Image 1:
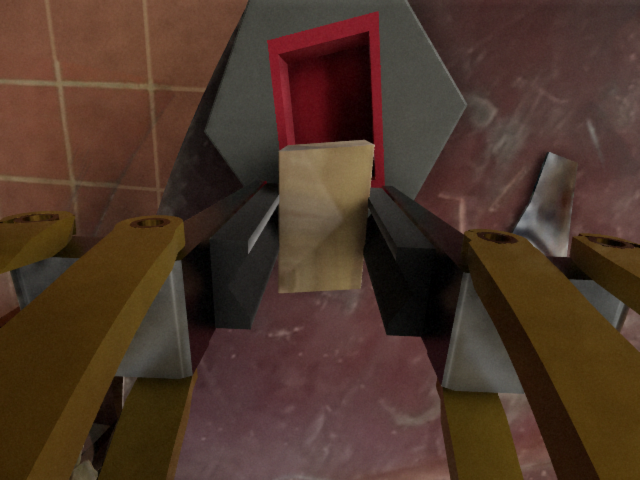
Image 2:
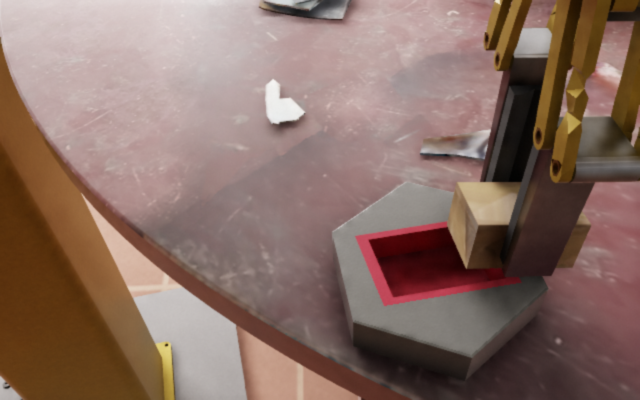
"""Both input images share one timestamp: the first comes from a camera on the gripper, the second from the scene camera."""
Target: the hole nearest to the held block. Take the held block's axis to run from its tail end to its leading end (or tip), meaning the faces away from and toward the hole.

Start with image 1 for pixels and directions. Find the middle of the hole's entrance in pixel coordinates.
(328, 118)

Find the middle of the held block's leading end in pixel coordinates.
(323, 204)

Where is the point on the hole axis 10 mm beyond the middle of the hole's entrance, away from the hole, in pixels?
(325, 116)

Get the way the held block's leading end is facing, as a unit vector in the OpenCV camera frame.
[0.01, -0.34, 0.94]

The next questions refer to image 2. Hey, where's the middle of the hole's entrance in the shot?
(435, 258)

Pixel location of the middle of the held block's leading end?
(507, 245)

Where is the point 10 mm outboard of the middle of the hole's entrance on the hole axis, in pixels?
(437, 245)

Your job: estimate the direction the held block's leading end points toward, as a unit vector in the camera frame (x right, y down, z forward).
[-0.03, 0.75, 0.66]

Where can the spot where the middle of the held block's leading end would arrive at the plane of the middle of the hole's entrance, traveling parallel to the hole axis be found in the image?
(504, 254)

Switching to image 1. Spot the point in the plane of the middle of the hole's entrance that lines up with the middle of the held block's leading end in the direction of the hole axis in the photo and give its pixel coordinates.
(324, 202)

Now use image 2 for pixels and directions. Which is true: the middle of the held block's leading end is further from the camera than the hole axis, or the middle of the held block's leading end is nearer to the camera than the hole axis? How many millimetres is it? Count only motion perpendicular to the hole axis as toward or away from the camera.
13.2 mm further

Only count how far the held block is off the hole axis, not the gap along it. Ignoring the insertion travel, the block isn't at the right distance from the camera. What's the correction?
Bring it closer to the camera.

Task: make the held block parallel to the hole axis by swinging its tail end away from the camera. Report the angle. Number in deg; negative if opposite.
-8

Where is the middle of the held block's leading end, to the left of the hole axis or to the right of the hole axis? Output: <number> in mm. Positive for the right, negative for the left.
31.7

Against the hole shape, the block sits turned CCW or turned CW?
CW

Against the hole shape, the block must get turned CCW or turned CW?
CCW

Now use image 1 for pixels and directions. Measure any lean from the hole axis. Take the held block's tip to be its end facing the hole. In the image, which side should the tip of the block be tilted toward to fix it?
Right

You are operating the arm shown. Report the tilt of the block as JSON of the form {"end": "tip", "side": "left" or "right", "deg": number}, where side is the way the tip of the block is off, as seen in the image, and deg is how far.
{"end": "tip", "side": "left", "deg": 6}
